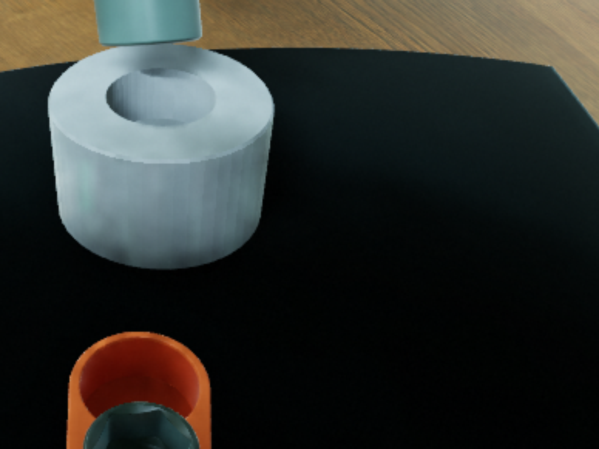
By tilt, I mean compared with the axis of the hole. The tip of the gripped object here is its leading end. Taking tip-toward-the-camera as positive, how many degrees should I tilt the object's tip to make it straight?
-26 degrees
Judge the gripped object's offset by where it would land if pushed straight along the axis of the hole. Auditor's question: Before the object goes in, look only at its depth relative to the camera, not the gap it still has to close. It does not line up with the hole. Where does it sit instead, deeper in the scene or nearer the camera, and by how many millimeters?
Nearer the camera, 0.7 mm
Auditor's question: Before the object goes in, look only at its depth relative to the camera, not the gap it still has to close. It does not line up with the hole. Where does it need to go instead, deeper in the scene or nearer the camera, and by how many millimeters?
Deeper in the scene, 0.7 mm
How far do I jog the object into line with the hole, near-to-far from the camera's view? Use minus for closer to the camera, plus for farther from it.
+0.7 mm
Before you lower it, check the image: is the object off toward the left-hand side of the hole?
Yes
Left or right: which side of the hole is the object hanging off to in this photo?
left
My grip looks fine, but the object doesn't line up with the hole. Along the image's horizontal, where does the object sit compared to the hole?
To the left of it.
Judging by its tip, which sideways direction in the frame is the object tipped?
Right
